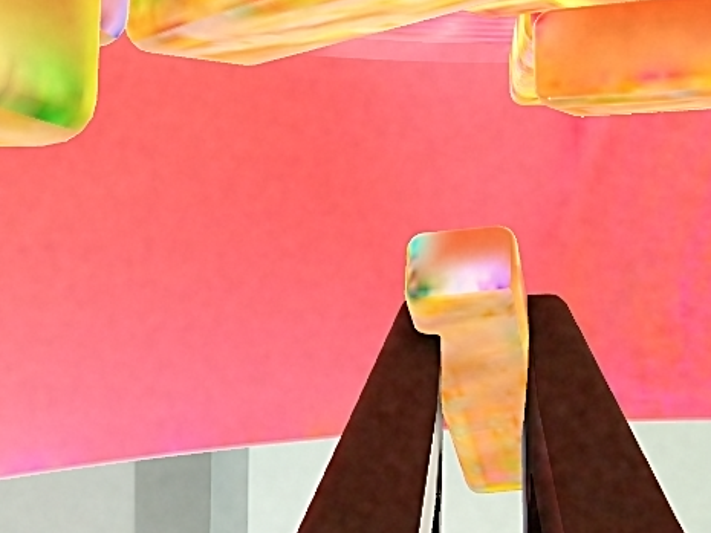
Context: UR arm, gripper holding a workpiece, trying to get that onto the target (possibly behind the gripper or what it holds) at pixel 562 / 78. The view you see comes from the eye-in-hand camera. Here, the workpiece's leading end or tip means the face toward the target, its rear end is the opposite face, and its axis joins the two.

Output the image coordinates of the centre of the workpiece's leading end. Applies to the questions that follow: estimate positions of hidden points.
(487, 339)
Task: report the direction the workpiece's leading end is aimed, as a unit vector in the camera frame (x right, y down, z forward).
[-0.06, -0.72, 0.69]
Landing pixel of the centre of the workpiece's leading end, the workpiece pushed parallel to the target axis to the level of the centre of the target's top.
(483, 79)
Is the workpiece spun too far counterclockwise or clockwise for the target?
Counterclockwise
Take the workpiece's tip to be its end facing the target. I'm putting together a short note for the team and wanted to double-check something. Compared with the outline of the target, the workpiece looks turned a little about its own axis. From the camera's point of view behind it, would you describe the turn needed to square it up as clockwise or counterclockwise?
Clockwise
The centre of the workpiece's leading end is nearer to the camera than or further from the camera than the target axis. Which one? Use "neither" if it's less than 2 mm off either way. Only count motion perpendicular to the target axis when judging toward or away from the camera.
neither
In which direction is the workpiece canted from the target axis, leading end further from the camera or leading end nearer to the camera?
further
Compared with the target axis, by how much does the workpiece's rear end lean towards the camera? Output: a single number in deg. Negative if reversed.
+35
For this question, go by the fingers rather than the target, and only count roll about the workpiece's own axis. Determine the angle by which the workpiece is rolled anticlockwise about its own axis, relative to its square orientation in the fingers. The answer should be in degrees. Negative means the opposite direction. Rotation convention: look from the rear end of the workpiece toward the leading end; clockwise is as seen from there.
+9
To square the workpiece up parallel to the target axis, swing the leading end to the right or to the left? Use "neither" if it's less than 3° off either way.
neither
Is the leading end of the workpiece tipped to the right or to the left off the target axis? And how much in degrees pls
left, 1°
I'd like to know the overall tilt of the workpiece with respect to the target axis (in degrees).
35°
